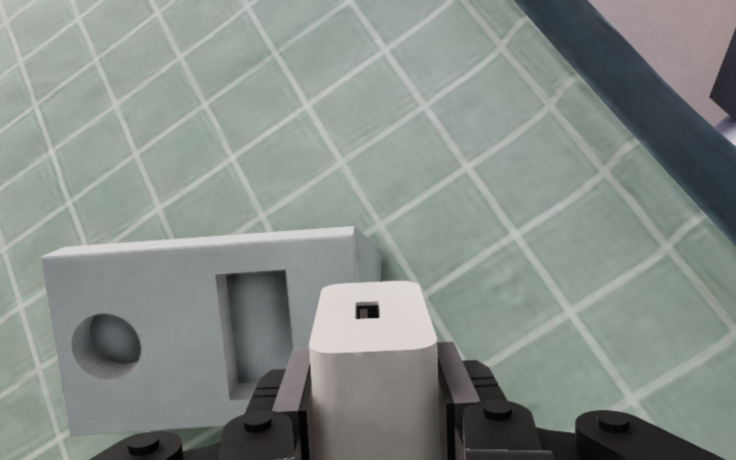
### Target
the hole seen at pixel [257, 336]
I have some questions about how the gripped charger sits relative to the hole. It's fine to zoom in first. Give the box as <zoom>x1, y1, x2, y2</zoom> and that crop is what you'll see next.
<zoom>80, 30, 510, 460</zoom>
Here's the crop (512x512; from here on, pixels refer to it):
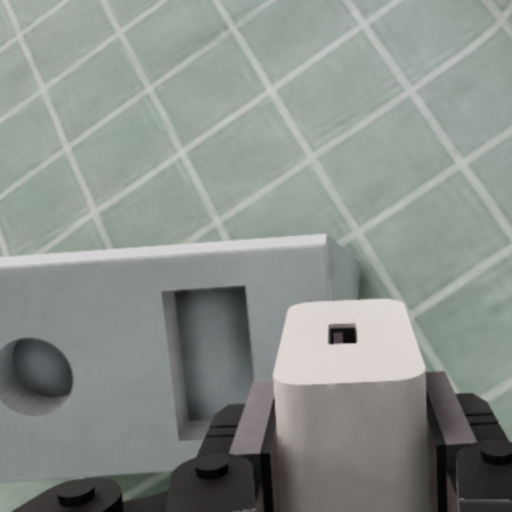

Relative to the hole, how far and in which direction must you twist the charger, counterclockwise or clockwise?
Twist it 2° counterclockwise.

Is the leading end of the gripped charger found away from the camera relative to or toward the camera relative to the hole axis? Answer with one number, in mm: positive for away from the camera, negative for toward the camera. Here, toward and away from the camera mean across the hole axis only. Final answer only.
-23.5

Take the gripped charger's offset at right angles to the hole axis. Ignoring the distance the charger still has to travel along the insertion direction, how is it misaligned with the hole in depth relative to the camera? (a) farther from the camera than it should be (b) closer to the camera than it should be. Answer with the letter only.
b

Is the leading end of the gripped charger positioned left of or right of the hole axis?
right

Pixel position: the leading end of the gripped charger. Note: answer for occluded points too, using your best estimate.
(350, 402)

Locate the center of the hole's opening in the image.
(211, 364)

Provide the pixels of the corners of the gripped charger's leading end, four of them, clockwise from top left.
(297, 302), (394, 298), (401, 497), (308, 501)

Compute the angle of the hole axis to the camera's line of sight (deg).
22°

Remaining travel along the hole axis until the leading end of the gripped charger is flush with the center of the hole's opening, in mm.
61.5 mm

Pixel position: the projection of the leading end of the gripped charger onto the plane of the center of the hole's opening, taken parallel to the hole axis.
(348, 327)
